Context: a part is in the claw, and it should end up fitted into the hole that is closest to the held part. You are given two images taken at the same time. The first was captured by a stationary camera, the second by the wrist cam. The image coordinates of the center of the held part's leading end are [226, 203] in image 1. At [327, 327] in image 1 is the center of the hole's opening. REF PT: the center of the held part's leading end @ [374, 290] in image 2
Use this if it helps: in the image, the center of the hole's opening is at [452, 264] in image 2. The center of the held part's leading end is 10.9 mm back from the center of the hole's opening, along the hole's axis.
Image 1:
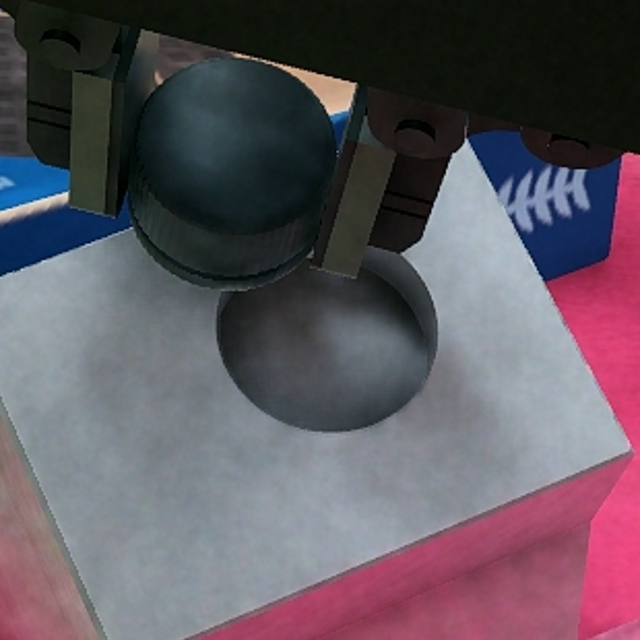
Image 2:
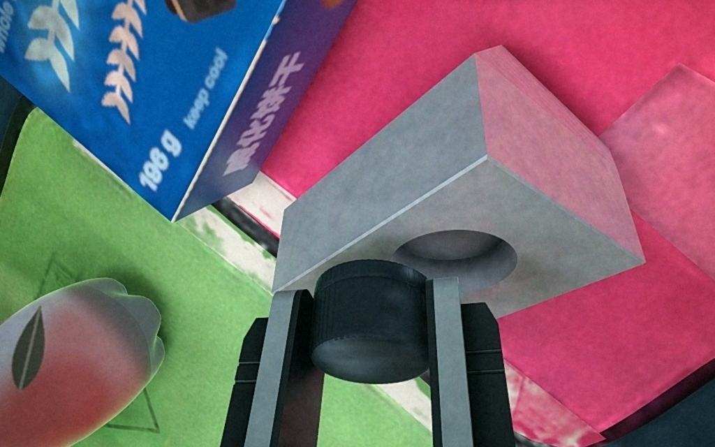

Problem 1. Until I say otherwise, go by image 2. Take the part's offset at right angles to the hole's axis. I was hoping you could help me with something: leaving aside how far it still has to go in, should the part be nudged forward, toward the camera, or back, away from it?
back
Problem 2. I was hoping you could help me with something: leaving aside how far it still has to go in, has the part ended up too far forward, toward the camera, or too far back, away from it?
forward
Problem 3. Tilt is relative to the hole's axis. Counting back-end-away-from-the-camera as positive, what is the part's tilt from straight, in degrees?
-3 degrees
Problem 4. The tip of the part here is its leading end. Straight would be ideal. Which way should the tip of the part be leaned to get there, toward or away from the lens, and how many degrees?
Toward the lens, 3°
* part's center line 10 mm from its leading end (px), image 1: [232, 168]
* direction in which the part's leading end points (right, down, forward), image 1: [-0.12, 0.43, 0.89]
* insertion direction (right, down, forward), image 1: [-0.10, 0.39, 0.92]
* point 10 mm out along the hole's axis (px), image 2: [455, 300]
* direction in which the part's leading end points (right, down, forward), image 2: [0.05, -0.79, 0.61]
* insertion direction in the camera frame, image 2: [0.04, -0.82, 0.57]
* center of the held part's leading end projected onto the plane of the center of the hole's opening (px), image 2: [375, 250]
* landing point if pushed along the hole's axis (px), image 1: [221, 236]
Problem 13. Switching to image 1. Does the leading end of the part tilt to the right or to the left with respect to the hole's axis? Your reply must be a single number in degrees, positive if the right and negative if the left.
-1
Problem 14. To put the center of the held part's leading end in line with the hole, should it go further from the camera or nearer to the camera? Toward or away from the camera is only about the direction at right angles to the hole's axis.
nearer
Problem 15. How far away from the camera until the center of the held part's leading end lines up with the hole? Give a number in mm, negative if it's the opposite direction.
-10.7
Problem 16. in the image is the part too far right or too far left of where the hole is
too far left
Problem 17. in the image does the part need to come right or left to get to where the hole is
right
